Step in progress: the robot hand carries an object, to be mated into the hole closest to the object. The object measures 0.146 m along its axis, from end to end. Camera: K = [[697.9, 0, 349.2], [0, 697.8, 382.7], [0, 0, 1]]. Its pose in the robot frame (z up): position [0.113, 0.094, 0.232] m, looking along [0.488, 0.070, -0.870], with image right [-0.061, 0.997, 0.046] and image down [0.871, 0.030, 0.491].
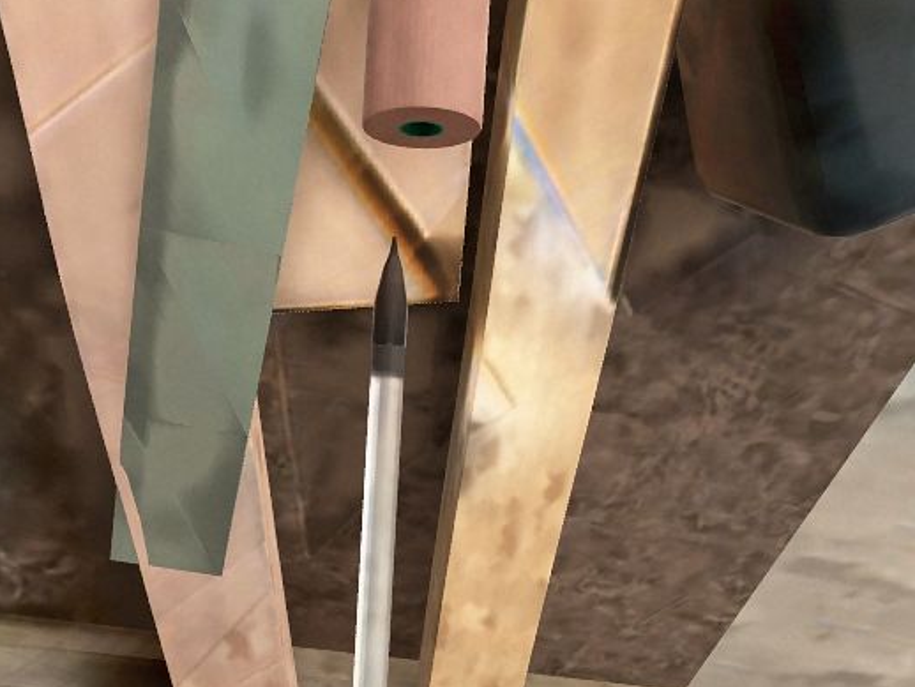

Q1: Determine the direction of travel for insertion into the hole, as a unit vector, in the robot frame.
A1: [-0.88, 0.03, -0.48]
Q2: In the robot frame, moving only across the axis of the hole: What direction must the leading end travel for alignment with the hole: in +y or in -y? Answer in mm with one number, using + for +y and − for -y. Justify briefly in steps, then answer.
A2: Move right ≈ 4.5 mm, along [-0.04, 0.99, 0.13]
Move away from the camera ≈ -3.4 mm, along [0.47, 0.14, -0.87]
y: 4.5 × 0.99 + -3.4 × 0.14 = 4.0 mm
=> 4.0
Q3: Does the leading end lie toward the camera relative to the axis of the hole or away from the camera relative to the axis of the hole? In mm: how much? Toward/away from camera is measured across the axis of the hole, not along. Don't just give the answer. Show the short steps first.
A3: Leading end at (394, 237), hole at (421, 129)
Gap along the axis ≈ 23.3 mm
Pushed straight in, it lands at (400, 133)
Its miss has a component of 5.3 px away from the camera
Scale that way ≈ 1.57 px/mm
Offset = 5.3 / 1.57 = 3.4 mm
=> Away, 3.4 mm
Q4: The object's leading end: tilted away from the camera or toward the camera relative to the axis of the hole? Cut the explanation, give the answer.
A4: Away
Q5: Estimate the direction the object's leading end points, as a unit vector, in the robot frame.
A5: [-0.85, 0.03, -0.53]
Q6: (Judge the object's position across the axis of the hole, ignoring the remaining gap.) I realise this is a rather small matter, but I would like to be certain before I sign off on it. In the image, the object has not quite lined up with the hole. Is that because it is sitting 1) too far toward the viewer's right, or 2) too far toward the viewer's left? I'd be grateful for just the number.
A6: 2
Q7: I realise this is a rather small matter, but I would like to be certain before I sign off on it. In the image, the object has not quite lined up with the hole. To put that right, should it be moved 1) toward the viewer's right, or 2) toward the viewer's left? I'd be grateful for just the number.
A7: 1
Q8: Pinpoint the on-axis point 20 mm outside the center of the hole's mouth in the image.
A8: (416, 220)
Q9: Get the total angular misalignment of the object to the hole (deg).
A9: 3°
